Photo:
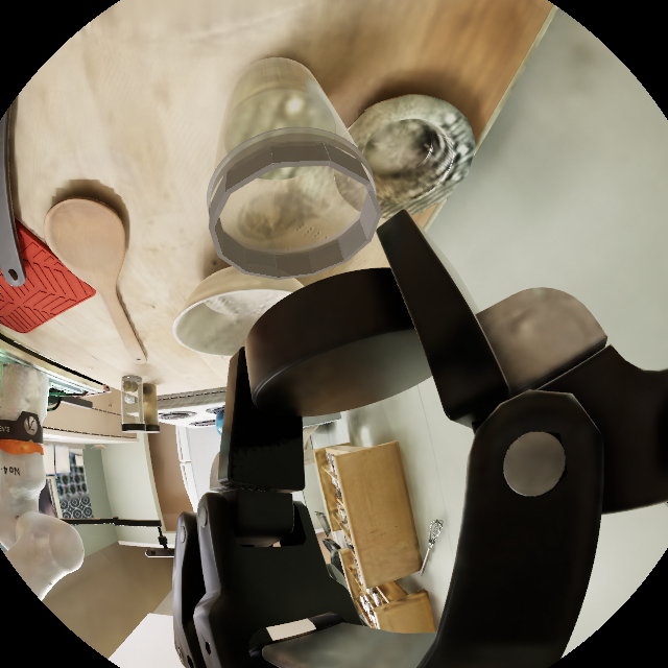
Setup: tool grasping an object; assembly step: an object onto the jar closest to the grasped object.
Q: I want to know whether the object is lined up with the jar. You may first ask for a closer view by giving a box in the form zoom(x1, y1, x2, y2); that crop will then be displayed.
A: zoom(130, 20, 530, 420)
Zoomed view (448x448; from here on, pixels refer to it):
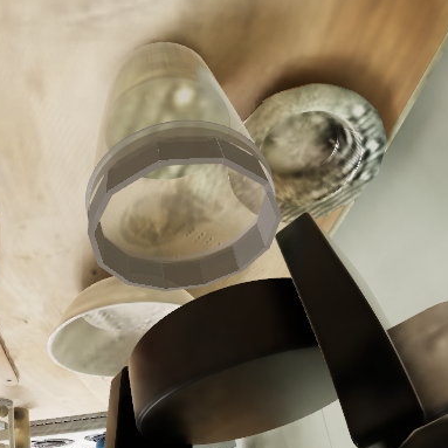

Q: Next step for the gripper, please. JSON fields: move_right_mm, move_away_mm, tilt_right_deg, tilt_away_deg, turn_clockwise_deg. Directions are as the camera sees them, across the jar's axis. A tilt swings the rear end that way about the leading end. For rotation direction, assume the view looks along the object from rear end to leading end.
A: {"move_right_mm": -6.2, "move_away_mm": -12.0, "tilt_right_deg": -3, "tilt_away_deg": 8, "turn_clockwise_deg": 0}

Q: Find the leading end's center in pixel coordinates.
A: x=244, y=356

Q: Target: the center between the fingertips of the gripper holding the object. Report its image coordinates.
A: x=219, y=323

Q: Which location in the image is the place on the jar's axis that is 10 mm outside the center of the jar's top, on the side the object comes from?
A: x=194, y=273

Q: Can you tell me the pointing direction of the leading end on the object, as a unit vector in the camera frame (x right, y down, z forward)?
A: [-0.25, -0.85, 0.46]

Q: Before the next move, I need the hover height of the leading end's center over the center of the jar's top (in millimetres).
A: 26

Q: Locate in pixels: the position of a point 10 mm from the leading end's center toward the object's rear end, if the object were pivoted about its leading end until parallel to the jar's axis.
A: x=255, y=399

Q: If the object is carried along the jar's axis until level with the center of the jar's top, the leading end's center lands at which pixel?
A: x=219, y=262
